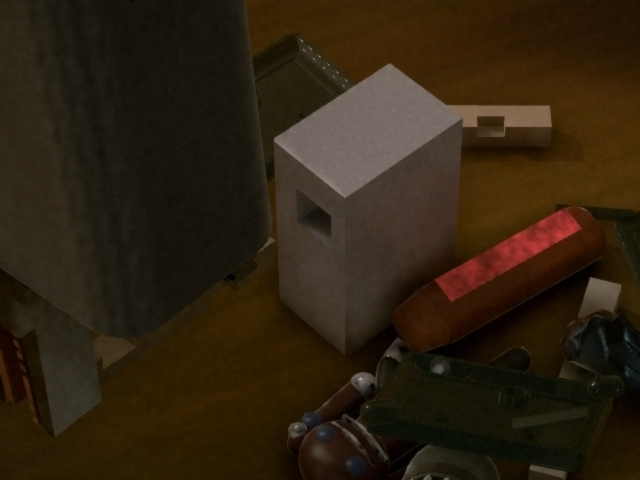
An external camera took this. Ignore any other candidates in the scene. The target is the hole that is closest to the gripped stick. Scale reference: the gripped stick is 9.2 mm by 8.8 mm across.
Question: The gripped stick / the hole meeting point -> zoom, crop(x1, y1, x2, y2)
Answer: crop(220, 150, 370, 300)
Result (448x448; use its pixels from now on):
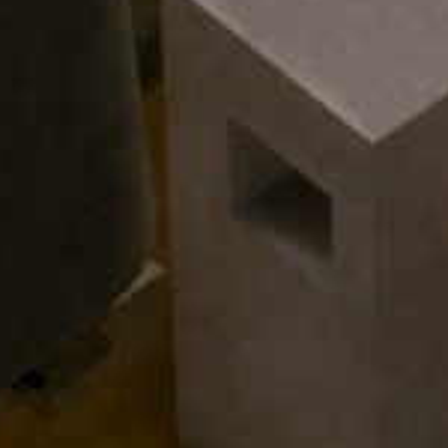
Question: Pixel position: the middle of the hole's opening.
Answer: x=280, y=205
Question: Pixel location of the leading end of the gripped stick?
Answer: x=124, y=283
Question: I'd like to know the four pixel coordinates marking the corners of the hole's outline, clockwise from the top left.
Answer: x=227, y=112, x=331, y=197, x=332, y=297, x=230, y=212
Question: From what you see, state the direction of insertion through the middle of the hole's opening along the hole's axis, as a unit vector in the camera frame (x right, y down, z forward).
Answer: [0.74, -0.51, 0.44]
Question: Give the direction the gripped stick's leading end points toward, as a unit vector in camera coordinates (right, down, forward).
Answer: [0.66, -0.46, 0.60]
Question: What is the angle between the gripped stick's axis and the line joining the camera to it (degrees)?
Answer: 55°
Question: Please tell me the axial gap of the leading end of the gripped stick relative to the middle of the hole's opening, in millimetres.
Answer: 20.1 mm
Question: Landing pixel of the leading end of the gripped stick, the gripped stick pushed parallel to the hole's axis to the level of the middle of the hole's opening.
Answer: x=293, y=168
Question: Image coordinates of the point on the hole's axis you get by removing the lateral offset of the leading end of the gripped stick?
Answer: x=112, y=319
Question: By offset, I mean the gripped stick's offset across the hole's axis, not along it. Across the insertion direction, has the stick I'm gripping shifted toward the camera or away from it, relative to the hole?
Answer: It has shifted toward the camera.
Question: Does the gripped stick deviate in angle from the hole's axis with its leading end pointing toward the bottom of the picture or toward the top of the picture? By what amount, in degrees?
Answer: 0°
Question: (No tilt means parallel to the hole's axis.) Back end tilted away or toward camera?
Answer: toward
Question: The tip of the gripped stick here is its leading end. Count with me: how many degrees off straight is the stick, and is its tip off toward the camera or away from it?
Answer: 11 degrees, away from the camera.
